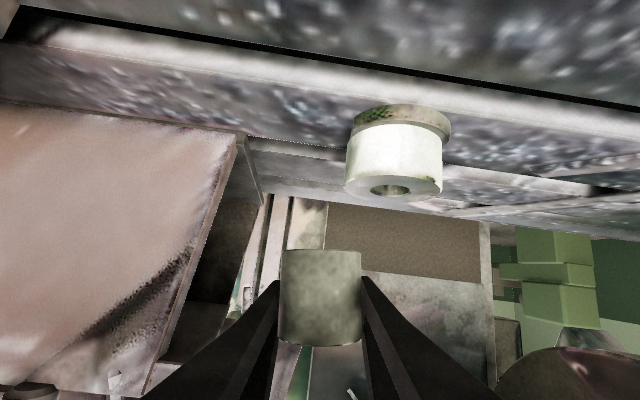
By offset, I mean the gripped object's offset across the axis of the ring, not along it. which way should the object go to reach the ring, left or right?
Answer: right
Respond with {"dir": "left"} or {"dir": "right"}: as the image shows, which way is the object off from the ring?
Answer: {"dir": "left"}
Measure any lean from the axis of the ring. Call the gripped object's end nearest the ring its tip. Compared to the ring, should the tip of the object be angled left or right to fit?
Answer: Right.
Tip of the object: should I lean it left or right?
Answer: Right.
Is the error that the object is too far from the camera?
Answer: Yes
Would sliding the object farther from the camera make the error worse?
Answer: Yes
